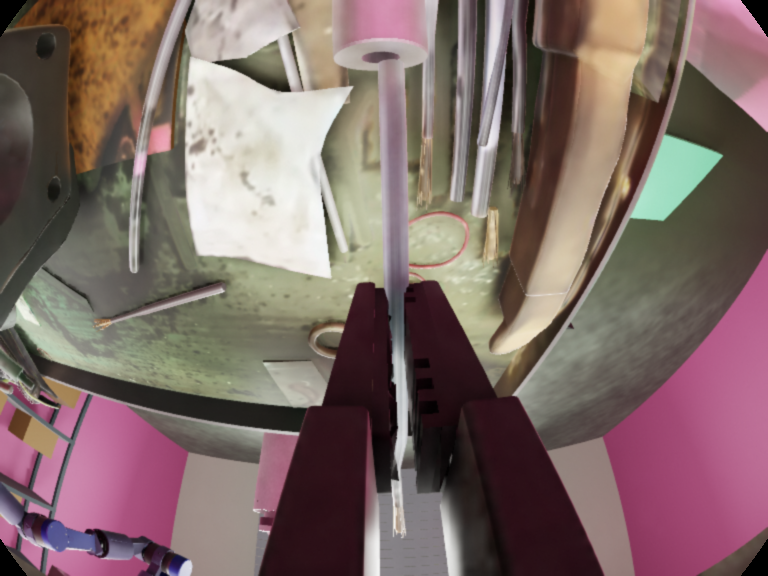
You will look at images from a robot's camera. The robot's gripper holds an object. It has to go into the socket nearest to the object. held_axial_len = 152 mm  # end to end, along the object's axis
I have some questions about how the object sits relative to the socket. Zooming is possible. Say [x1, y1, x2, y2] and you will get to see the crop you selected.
[310, 0, 480, 170]
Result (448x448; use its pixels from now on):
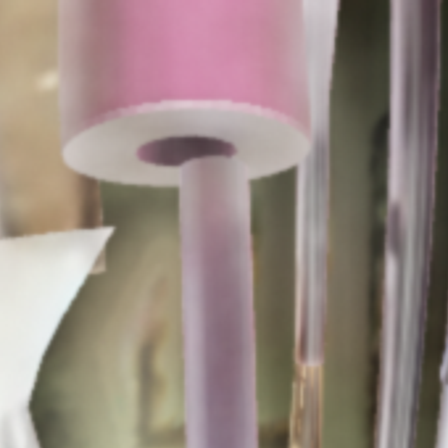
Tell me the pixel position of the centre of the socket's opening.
(186, 152)
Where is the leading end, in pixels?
(213, 167)
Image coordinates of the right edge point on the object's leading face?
(247, 166)
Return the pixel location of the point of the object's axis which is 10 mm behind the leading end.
(218, 296)
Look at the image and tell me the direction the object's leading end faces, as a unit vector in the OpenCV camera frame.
[-0.03, -0.93, -0.36]
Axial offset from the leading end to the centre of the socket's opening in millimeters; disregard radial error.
1.9 mm
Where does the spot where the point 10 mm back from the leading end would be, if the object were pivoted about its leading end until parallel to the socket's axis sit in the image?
(218, 297)
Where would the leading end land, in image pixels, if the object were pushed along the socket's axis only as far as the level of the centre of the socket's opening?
(212, 144)
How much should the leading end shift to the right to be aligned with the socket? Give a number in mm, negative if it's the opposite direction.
-1.9
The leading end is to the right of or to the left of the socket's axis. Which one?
right
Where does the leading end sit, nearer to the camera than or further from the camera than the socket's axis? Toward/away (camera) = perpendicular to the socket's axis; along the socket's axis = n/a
nearer
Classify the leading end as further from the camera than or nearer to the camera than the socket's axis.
nearer
